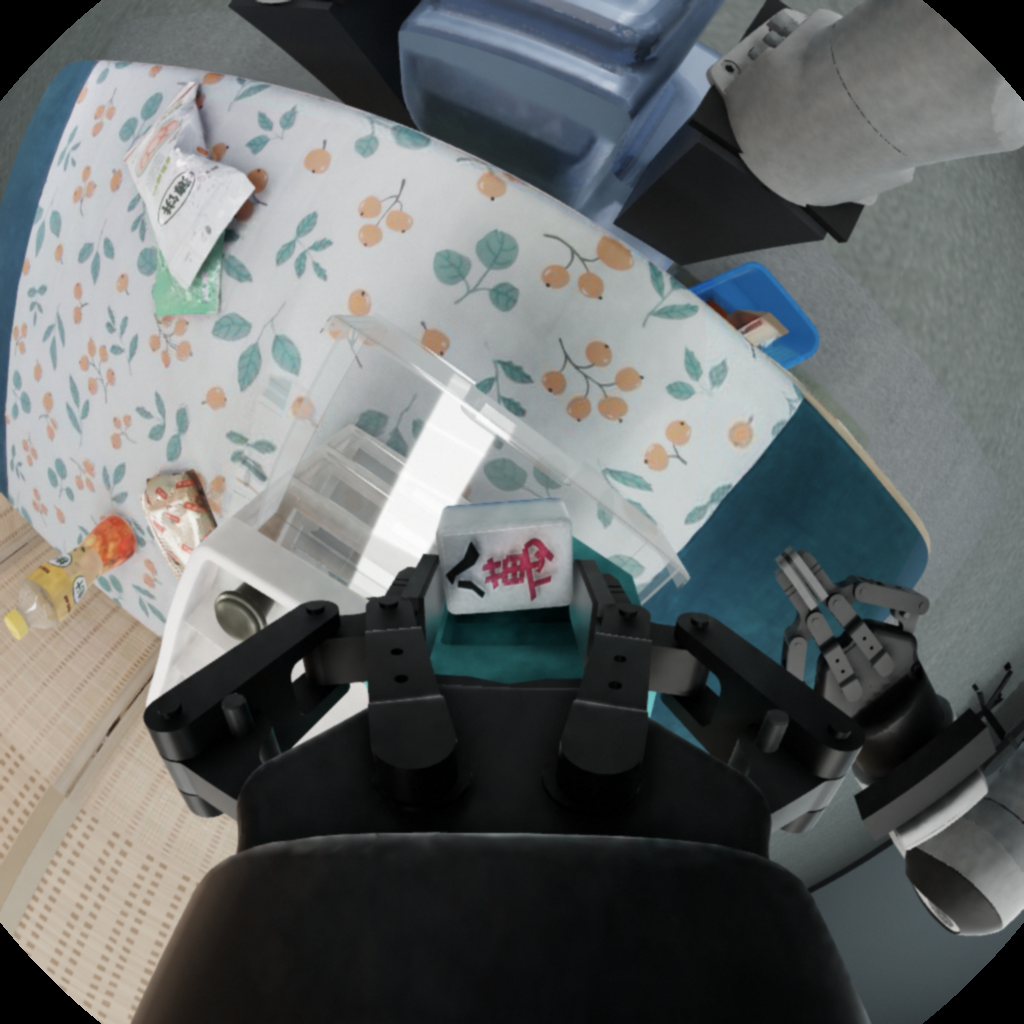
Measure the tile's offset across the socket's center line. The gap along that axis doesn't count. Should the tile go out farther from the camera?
No
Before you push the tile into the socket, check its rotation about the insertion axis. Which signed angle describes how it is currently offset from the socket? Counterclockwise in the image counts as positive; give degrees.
+5°
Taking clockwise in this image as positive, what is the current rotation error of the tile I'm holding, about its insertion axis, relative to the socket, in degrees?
-5°
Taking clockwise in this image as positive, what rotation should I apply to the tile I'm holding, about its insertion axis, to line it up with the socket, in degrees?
+5°
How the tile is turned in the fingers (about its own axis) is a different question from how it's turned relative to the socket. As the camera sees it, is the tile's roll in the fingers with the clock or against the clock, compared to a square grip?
against the clock
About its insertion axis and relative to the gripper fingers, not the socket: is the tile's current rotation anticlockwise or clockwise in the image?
anticlockwise
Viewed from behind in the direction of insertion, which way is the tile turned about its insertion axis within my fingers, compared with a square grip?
Anticlockwise
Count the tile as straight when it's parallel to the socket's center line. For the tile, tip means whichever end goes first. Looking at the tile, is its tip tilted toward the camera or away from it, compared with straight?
toward
